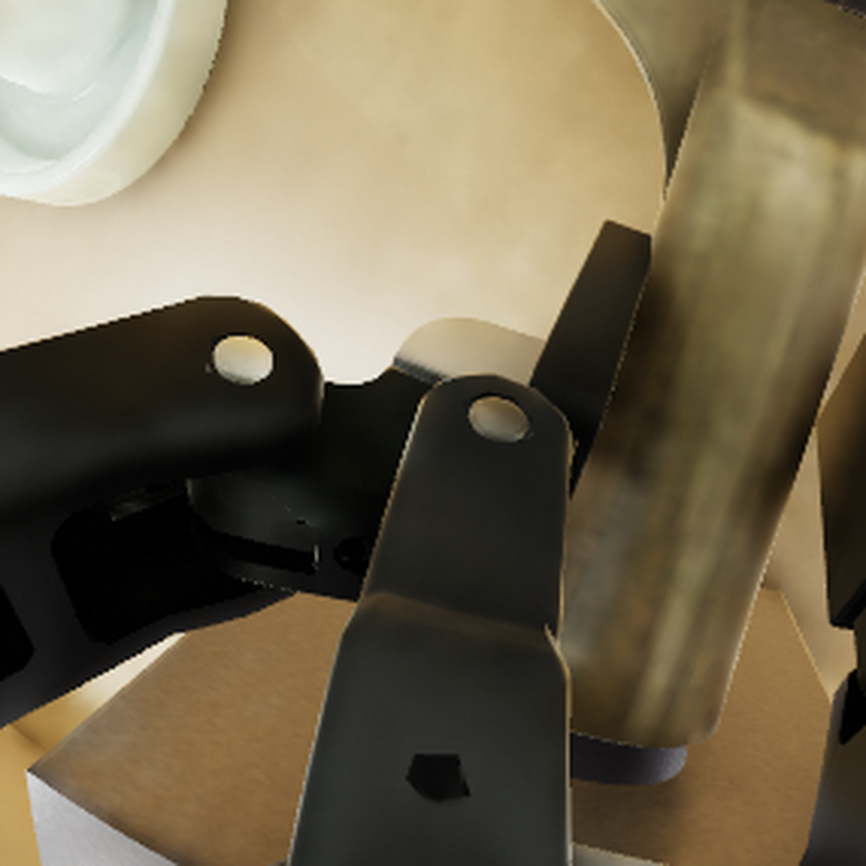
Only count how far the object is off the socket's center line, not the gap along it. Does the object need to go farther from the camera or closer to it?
Farther from the camera, by 2.4 mm.
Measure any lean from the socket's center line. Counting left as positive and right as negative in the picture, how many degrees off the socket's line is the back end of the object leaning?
-2°
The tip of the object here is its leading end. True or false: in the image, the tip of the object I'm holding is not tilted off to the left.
False
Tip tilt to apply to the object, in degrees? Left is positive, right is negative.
-2°
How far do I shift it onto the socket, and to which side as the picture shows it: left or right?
2.6 mm to the left
